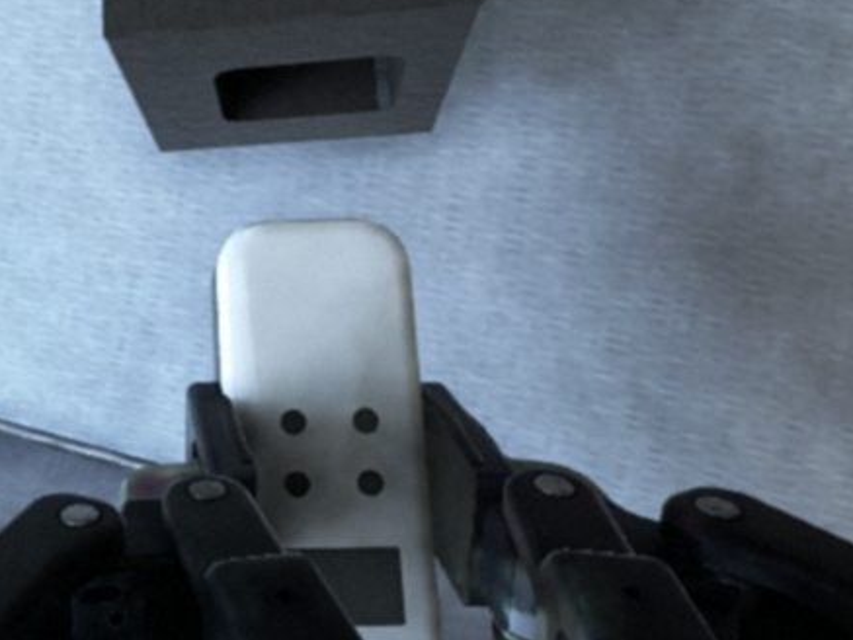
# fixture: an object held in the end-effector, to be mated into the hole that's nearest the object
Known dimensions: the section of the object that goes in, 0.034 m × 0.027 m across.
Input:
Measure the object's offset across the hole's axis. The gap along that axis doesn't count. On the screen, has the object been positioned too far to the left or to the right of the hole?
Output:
It has been positioned too far to the left.
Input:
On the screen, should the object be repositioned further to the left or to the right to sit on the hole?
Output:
It should be repositioned further to the right.
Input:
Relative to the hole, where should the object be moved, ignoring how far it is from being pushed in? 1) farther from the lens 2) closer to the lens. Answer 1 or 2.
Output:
2
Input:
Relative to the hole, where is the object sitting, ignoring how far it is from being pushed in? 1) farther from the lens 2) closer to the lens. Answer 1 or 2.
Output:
1
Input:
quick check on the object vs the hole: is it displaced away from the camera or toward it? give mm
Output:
away from the camera, 2 mm
